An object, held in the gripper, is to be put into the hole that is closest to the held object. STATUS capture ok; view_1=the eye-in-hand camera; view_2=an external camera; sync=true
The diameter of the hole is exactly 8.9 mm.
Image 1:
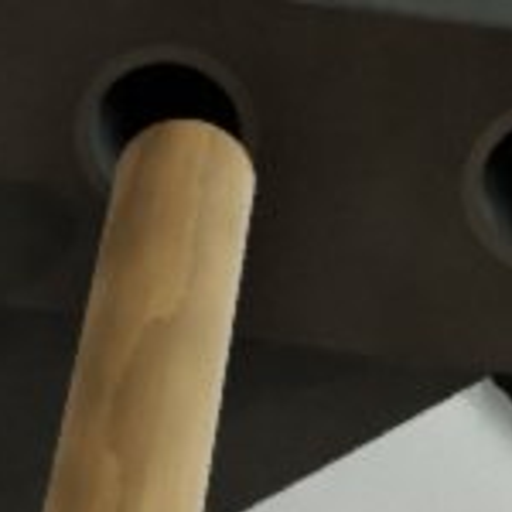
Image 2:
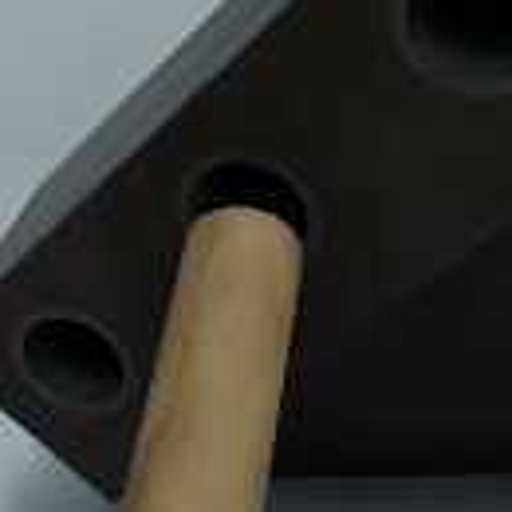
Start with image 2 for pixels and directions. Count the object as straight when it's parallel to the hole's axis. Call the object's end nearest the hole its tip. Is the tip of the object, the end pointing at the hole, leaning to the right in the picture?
No

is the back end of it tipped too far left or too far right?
right

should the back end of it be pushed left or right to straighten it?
left

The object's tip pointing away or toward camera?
toward

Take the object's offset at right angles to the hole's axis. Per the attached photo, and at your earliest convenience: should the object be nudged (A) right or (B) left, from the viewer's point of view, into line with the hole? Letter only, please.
B

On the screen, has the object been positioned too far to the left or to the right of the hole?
It has been positioned too far to the right.

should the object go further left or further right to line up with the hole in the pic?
further left

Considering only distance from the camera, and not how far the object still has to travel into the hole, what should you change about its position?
Move it farther from the camera
